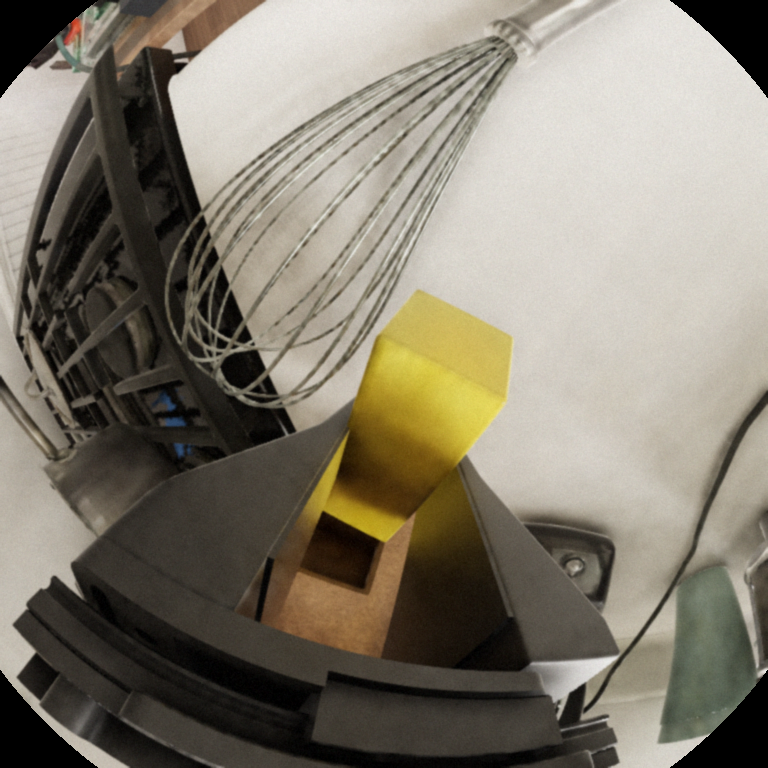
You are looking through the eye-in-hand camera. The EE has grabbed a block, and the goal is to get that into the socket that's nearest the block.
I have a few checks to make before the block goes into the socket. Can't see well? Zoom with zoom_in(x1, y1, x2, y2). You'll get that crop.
zoom_in(80, 100, 550, 570)
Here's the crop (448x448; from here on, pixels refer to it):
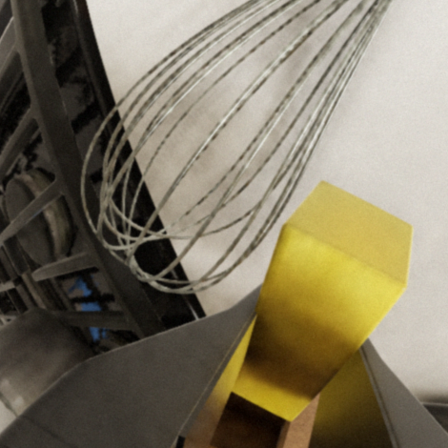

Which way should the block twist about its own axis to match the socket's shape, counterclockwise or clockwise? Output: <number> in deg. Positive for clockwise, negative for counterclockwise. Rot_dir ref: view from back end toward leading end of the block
-6

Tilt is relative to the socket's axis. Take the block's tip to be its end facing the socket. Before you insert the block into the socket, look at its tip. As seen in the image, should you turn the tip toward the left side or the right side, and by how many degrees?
The right side, 7 degrees

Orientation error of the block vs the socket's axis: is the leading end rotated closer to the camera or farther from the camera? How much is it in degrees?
Farther, 7 deg

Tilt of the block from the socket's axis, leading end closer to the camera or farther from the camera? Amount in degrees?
Farther, 7 deg

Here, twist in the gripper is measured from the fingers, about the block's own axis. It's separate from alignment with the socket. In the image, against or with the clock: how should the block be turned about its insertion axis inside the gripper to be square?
against the clock

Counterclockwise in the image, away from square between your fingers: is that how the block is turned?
No

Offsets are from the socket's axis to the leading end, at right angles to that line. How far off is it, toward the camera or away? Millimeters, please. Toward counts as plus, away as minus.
-12.3 mm

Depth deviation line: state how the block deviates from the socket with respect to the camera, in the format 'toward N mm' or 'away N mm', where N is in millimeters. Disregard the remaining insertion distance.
away 12.3 mm

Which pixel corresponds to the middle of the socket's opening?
(246, 425)

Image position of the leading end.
(273, 381)

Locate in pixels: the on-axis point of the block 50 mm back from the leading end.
(313, 309)

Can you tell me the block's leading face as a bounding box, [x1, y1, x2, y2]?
[228, 342, 313, 423]

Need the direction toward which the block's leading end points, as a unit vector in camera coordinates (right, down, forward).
[-0.28, 0.68, 0.67]

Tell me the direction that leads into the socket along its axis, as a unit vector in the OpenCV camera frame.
[-0.18, 0.79, 0.59]

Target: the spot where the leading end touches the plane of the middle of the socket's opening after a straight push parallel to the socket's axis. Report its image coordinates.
(266, 406)

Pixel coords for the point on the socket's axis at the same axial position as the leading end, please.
(251, 402)

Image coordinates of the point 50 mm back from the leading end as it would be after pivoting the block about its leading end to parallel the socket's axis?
(296, 290)
